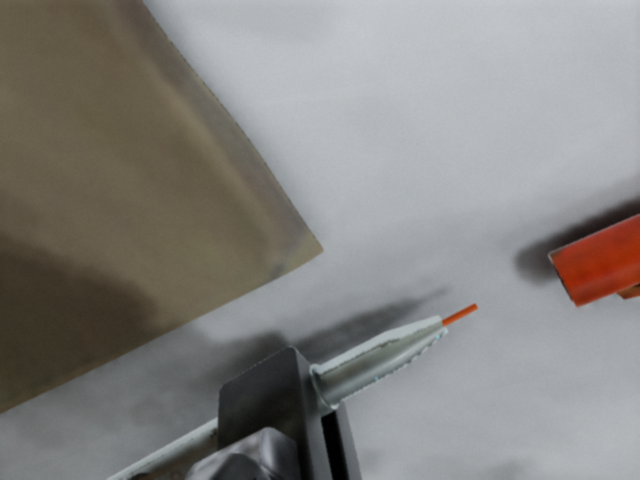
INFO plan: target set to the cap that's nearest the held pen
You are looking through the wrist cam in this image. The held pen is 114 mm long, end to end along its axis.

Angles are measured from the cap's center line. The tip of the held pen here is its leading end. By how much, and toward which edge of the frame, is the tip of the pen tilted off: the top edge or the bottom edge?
5° toward the top edge
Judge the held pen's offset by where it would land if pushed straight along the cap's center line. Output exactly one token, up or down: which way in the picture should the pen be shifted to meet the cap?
down
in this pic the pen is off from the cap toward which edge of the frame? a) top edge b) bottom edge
a
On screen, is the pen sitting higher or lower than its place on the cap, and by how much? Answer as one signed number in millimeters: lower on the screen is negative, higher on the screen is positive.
+1.9 mm
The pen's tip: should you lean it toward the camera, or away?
toward
